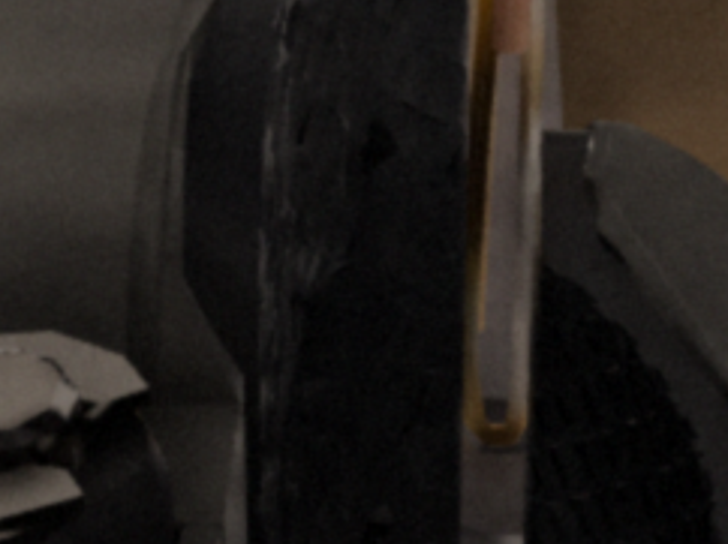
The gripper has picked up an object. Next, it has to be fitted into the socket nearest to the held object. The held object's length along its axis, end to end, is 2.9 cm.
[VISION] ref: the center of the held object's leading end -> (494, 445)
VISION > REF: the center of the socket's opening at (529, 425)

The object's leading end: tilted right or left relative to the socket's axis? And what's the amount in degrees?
1° right
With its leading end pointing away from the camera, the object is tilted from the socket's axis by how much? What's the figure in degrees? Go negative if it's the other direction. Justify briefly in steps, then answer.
If it were straight, the object would be seen about 46° from end-on
It's seen about 54° from end-on
Its rear end leans 54 - 46 = 8° away from the camera, so its leading end points toward the camera
So: -8
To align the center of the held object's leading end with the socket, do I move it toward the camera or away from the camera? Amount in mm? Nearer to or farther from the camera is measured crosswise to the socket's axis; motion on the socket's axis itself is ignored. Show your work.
Leading end at (494, 445), socket at (529, 425)
Gap along the axis ≈ 0.2 mm
Pushed straight in, it lands at (494, 448)
Its miss has a component of 24.0 px toward the camera
Scale that way ≈ 13.5 px/mm
Offset = 24.0 / 13.5 = 1.8 mm
So: 1.8 mm away
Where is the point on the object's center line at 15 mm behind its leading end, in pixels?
(505, 199)
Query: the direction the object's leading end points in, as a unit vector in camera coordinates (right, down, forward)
[-0.07, 0.92, 0.37]
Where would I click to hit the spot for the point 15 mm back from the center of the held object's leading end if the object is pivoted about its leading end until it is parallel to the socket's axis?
(507, 223)
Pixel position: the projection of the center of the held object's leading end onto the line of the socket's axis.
(529, 423)
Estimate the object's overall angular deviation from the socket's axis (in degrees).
8
